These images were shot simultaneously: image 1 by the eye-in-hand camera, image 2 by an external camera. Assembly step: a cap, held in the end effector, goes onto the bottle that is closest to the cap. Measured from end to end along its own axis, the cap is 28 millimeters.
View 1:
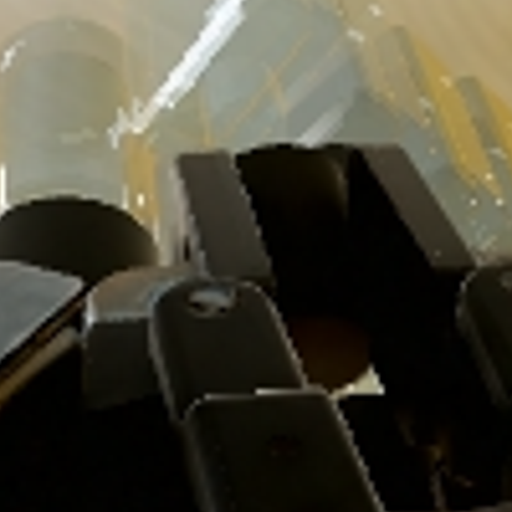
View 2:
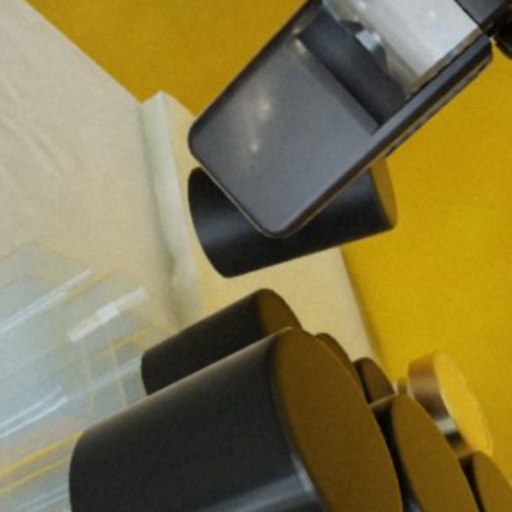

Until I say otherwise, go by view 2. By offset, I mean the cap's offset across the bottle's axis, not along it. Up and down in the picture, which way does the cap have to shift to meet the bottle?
Down
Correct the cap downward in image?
Yes
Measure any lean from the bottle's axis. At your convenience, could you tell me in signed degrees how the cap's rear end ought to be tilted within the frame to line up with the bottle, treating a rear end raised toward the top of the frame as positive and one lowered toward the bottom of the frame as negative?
+12°
